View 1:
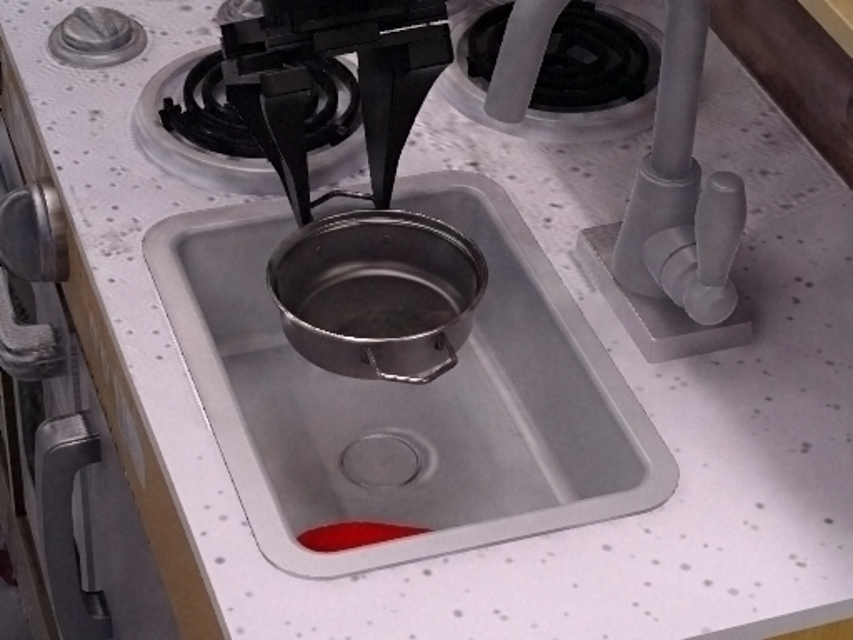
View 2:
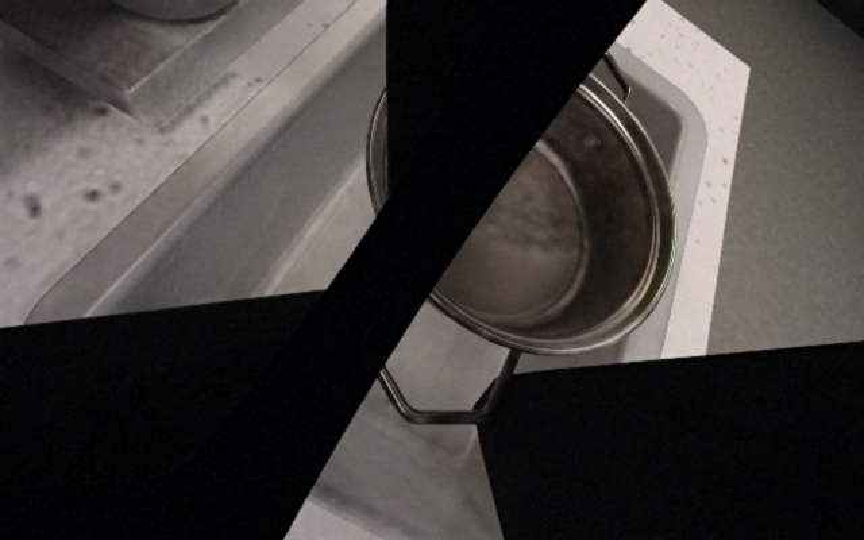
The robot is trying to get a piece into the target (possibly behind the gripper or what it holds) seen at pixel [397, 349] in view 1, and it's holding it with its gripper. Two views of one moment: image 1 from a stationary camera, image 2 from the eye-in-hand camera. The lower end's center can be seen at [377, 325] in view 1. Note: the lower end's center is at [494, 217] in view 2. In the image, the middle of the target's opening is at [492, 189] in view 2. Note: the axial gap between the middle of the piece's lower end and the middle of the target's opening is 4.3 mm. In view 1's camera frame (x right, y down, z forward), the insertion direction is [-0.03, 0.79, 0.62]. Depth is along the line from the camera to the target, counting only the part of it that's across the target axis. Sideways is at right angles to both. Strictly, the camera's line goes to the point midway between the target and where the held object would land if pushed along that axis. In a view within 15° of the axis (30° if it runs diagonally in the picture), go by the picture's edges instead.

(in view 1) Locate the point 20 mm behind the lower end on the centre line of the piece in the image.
[377, 290]
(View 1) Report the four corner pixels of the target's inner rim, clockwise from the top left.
[166, 232], [474, 180], [661, 482], [301, 559]
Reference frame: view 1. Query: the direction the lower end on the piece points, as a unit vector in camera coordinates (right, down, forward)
[-0.01, 0.79, 0.62]
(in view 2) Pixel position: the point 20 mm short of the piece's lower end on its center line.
[523, 193]
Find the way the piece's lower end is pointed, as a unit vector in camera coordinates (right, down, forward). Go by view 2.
[-0.27, 0.24, 0.93]
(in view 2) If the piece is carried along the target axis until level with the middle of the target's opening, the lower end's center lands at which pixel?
[489, 222]
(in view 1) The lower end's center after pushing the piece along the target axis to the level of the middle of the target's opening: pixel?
[377, 332]
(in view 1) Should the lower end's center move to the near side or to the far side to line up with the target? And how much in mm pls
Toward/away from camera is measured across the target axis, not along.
11.7 mm to the near side
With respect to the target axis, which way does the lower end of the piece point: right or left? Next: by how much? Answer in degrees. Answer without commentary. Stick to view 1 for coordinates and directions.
1° right
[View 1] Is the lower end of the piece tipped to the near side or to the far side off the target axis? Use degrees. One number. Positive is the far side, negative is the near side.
0
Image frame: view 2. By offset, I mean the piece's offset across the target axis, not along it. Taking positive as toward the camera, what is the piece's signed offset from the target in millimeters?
+12.4 mm
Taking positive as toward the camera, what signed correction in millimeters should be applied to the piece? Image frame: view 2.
-12.4 mm
